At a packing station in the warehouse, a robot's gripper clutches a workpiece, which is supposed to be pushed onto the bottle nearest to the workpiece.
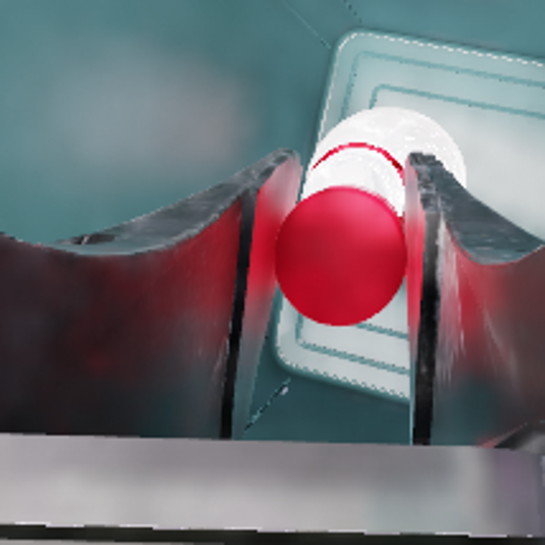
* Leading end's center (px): (345, 247)
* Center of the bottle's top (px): (346, 201)
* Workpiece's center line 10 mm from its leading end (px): (341, 253)
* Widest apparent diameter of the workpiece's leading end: 130 px
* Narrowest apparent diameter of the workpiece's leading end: 124 px
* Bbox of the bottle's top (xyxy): [301, 154, 392, 249]
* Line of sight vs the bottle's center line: 13°

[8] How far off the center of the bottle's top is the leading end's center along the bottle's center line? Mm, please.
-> Hard to tell from nearly end-on: roughly 0 to 9 mm. A side view would help.
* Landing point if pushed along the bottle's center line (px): (349, 244)
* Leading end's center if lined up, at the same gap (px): (343, 202)

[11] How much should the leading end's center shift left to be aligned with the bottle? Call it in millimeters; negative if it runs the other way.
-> 1

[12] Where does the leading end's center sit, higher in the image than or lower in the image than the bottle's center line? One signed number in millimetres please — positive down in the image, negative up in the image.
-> 11

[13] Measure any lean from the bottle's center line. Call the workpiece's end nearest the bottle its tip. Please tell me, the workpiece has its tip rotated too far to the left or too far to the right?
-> Too far to the left.

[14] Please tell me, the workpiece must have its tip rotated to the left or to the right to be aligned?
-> To the right.
